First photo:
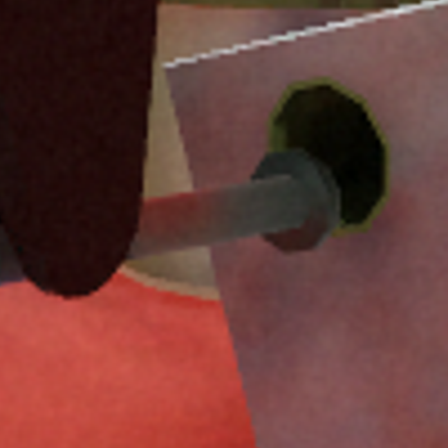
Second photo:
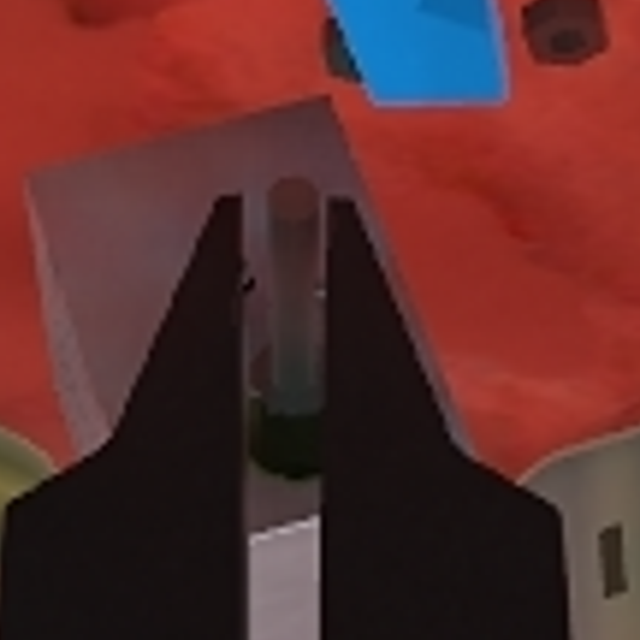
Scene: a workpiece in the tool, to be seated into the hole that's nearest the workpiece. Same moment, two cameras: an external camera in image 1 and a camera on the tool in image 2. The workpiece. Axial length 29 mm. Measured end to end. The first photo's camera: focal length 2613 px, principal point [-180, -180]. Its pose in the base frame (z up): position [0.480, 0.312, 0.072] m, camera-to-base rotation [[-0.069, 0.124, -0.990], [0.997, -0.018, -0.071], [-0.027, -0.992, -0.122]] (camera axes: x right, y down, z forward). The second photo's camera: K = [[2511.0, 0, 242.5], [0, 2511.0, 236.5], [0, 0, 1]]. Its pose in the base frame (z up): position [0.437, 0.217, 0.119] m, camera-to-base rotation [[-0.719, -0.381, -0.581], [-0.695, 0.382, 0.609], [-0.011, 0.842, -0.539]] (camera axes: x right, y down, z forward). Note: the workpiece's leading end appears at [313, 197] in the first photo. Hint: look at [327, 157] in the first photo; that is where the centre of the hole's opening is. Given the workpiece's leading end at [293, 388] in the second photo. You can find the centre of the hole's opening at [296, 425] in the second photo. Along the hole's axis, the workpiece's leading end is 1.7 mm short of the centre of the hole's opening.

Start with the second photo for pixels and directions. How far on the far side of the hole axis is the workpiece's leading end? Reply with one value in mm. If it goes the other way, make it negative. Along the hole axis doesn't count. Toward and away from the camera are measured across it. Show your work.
The second photo: leading end at [293, 388], hole at [296, 425]
The first photo: leading end at [313, 197], hole at [327, 157]
Let g be the gap along the axis, d the offset away from the second photo's camera, and s the offset to the right in the second photo
s ≈ -0.3 mm
In the second photo it looks 2.7 mm out along the axis: 0.48 g + 0.88 d = 2.7
In the first photo it looks 2.1 mm across the axis (down is positive): 0.92 d - 0.4 s = 2.1
Solving: g = 1.7 mm, d = 2.2 mm
Final answer: 2.2

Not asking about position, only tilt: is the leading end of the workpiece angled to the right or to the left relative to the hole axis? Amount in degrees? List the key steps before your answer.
Leading end at [293, 388]
20 mm back along its center line: [293, 262]
If it were straight, that would be at [296, 241]
The difference has a component of 2.4 px to the left
At about 15.03 px/mm, that's 2.4 / 15.03 = 0.2 mm
Its rear end leans asin(0.2 / 20) = 1° that way, so its leading end points to the right
Final answer: 1 degree right

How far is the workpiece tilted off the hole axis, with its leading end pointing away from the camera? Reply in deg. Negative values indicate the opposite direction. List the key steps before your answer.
If it were straight, the workpiece would be seen about 29° from end-on
It's seen about 25° from end-on
Its rear end leans 29 - 25 = 4° nearer to the camera, so its leading end points further from the camera
Final answer: 4
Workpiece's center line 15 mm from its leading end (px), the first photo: [149, 227]
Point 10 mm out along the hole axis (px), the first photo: [220, 187]
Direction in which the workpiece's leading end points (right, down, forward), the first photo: [0.75, -0.02, 0.66]
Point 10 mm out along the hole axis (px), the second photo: [298, 357]
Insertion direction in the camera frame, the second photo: [0.01, 0.54, 0.84]
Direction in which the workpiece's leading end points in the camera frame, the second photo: [0.02, 0.47, 0.88]
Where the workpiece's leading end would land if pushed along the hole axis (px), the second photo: [293, 399]
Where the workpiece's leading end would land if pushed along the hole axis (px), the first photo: [330, 192]
